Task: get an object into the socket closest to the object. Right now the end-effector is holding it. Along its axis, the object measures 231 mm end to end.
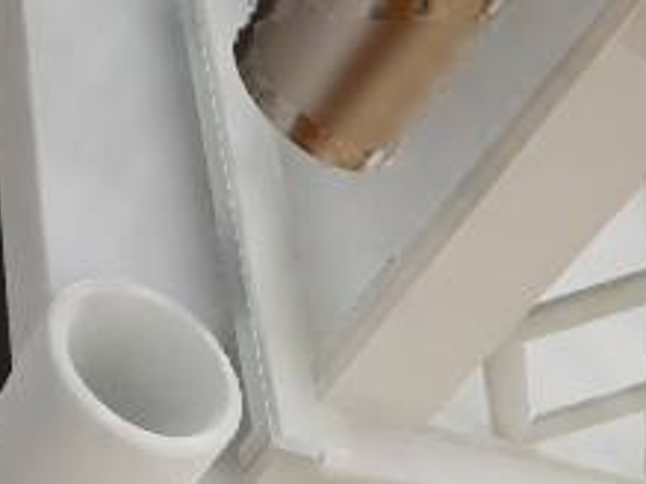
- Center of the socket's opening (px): [150, 362]
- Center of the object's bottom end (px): [317, 93]
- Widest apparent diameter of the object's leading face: 201 px
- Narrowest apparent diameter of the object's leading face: 105 px
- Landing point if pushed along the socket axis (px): [165, 320]

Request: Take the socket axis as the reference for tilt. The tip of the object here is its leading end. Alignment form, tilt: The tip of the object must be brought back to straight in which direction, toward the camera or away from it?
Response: The tip must be brought back 3° toward the camera.

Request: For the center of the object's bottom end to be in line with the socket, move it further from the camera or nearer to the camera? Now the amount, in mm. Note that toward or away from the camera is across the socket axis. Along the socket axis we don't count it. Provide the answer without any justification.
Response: 6.4 mm nearer
